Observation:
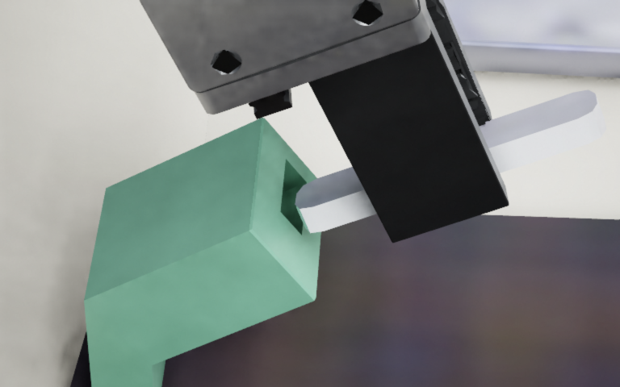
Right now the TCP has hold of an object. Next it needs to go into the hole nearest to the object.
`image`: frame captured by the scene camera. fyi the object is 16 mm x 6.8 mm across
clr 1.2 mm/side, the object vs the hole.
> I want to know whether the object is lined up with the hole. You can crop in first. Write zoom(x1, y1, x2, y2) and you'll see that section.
zoom(250, 120, 440, 310)
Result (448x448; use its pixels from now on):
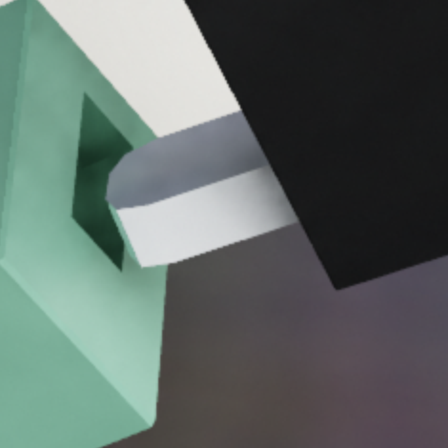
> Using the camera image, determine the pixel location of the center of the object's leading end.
[119, 214]
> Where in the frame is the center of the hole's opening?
[102, 181]
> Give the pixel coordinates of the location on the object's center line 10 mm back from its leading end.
[211, 184]
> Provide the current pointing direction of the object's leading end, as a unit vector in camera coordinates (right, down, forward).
[-0.93, 0.31, 0.21]
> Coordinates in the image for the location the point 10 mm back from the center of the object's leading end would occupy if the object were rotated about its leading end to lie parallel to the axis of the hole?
[202, 179]
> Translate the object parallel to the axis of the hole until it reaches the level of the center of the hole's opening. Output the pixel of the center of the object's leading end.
[96, 224]
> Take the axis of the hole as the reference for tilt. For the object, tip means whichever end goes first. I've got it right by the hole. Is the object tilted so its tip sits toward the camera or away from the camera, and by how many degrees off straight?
Tip toward the camera, 12.7°
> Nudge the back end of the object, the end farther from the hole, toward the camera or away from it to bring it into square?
Toward the camera
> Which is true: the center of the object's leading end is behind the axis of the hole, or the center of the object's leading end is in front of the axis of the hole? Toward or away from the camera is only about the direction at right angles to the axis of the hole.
In front
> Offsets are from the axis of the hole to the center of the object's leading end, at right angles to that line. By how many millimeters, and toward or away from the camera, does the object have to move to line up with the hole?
5.4 mm away from the camera.
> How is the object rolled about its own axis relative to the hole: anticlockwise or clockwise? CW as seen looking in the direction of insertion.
Clockwise
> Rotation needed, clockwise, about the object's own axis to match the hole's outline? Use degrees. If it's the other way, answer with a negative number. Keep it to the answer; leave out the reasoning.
-17.2
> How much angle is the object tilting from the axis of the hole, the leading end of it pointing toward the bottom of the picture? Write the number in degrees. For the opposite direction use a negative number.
-4.5
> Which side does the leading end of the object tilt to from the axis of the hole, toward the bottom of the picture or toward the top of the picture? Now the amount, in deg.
4.5° up
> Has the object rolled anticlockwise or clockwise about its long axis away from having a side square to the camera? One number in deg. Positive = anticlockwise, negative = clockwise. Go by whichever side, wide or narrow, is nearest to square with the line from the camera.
23.0
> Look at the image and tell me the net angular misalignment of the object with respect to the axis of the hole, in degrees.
13.5
